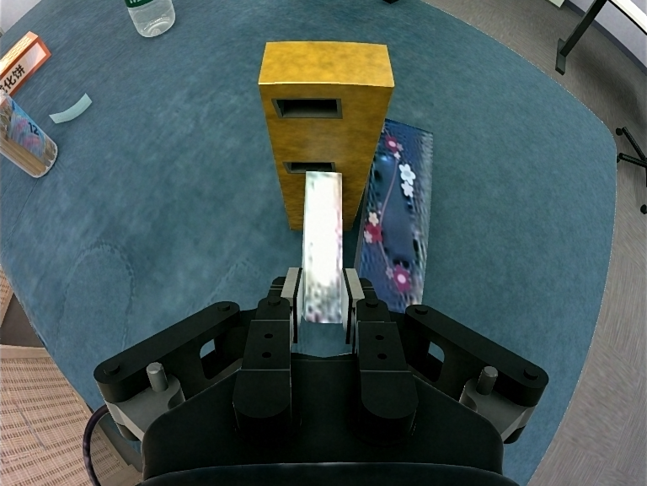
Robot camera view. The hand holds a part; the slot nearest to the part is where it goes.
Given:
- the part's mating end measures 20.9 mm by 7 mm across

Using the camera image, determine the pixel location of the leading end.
(323,174)

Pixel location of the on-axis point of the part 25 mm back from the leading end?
(322,217)

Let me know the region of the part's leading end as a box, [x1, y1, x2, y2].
[306, 170, 341, 176]

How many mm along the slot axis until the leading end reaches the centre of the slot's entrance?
1.2 mm

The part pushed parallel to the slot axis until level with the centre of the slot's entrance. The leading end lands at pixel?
(323,172)

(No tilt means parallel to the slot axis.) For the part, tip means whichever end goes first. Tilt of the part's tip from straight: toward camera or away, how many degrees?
Toward, 9°

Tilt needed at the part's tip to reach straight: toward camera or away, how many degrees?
Away, 9°

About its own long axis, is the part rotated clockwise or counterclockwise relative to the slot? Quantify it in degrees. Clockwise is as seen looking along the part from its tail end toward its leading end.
Clockwise, 6°

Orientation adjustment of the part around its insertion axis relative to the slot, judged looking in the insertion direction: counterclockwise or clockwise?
counterclockwise

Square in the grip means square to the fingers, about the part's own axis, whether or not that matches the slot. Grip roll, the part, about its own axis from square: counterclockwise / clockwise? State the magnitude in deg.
Clockwise, 6°

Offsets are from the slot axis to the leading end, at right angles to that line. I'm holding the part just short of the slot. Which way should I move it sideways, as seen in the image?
Left.

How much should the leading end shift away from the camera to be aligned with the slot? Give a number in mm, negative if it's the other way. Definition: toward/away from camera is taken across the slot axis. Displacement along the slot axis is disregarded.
-4.3

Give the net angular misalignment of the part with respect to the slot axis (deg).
9°
